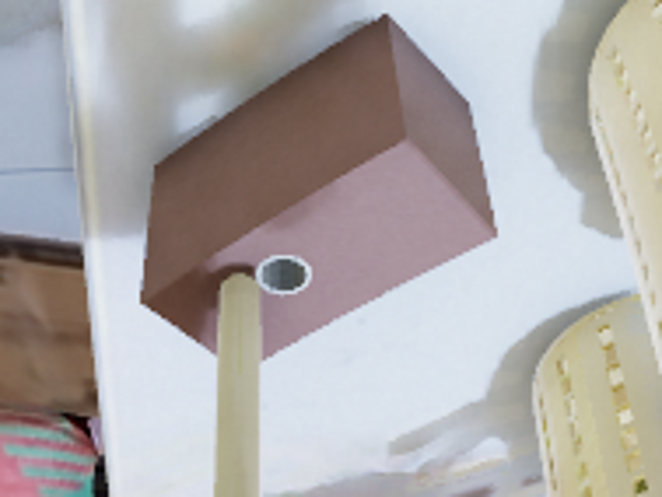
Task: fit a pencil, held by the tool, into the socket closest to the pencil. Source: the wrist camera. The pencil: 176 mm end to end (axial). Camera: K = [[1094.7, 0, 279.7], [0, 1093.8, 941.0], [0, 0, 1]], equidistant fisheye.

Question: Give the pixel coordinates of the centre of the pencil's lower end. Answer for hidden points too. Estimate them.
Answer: [240, 282]
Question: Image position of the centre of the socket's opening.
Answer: [283, 275]
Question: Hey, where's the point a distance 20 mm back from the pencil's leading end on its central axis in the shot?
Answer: [239, 360]
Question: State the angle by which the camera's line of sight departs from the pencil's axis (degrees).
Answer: 46°
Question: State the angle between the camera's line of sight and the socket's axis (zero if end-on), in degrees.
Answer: 42°
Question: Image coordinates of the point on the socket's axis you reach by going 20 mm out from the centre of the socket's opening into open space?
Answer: [284, 346]
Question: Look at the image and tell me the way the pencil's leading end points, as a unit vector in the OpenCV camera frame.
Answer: [-0.01, -0.99, 0.17]
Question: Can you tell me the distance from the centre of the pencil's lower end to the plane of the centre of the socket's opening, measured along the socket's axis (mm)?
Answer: 2.8 mm
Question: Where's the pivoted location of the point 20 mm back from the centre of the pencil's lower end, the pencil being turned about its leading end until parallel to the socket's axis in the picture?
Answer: [238, 355]
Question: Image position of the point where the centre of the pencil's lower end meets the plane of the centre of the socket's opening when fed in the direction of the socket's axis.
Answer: [240, 273]
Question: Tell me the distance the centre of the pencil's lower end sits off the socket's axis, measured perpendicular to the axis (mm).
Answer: 8.2 mm
